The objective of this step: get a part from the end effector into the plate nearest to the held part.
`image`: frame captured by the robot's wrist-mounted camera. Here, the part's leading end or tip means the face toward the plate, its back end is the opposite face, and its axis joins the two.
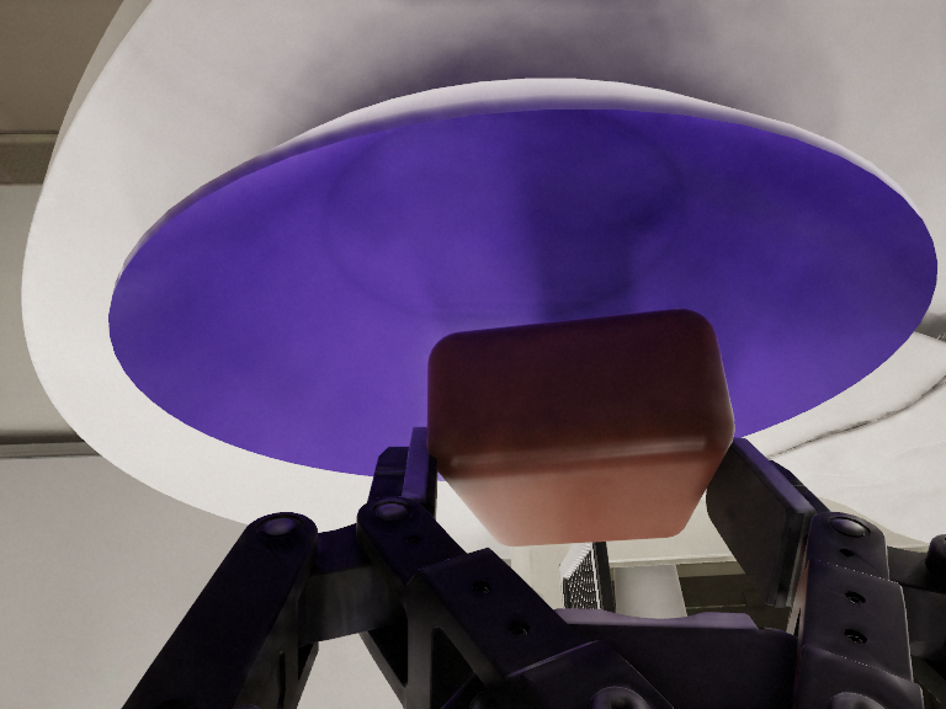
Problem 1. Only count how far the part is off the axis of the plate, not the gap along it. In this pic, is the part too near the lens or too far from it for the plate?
Too far

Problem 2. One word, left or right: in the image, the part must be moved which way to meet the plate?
left

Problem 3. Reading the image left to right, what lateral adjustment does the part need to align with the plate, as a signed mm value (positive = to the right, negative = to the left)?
-16 mm
